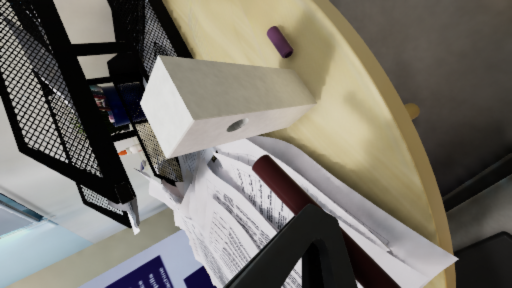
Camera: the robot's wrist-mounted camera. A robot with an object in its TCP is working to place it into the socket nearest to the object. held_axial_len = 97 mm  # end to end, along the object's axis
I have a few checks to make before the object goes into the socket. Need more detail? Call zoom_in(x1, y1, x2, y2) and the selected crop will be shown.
zoom_in(170, 60, 360, 250)
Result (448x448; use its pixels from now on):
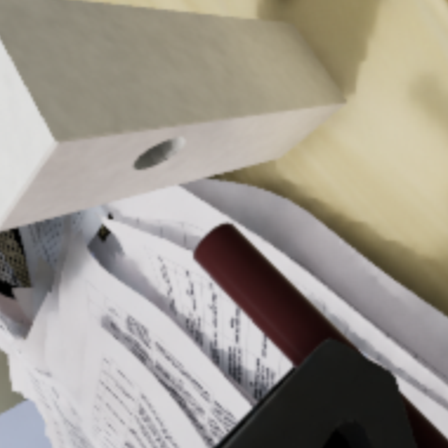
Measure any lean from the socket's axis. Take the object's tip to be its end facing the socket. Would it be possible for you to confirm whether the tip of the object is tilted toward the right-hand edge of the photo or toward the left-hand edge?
It is tilted toward the left-hand edge.
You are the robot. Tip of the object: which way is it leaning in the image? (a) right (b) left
b
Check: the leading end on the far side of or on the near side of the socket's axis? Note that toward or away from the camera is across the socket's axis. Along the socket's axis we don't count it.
Near side
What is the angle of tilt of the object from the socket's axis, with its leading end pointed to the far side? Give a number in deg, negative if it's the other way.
5
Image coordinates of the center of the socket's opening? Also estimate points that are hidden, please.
(159, 153)
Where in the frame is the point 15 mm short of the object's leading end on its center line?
(257, 287)
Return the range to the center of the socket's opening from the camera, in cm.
12.3 cm
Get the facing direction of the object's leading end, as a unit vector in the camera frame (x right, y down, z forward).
[-0.68, -0.68, 0.27]
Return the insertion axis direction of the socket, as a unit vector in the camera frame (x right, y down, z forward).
[-0.50, -0.84, 0.21]
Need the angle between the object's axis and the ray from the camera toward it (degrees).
78
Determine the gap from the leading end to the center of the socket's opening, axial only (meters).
0.0241
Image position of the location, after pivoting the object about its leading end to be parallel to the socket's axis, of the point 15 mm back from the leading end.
(244, 297)
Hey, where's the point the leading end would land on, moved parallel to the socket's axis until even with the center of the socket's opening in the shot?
(154, 145)
